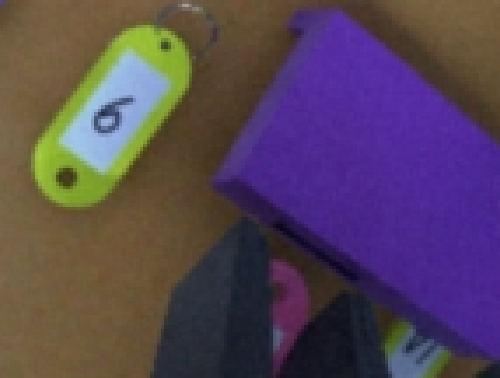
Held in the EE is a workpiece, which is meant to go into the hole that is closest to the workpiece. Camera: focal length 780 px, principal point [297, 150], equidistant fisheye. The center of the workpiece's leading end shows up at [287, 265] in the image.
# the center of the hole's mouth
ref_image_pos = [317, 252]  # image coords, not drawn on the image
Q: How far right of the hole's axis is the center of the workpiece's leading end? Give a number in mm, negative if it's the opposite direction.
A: -4

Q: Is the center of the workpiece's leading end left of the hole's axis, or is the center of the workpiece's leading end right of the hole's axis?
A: left

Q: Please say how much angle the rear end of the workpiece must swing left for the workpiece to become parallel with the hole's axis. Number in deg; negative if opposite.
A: -1

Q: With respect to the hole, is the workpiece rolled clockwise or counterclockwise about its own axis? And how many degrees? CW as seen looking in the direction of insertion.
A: clockwise, 12 deg

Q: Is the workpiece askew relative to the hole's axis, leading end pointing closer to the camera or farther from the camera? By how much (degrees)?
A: closer, 4 deg

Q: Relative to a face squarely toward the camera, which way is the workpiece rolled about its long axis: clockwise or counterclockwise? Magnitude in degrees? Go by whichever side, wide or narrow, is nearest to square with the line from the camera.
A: clockwise, 34 deg

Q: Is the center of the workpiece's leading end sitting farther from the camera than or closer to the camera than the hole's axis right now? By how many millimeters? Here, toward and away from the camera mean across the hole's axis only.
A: Hard to tell from this view: somewhere between 10 mm closer and 2 mm farther. A closer look or another angle would help.
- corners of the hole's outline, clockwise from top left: [271, 224], [280, 222], [361, 279], [351, 280]
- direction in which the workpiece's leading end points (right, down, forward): [0.48, -0.82, 0.31]
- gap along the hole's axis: 6 mm
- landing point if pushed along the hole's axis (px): [302, 239]
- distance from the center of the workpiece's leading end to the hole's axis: 5 mm
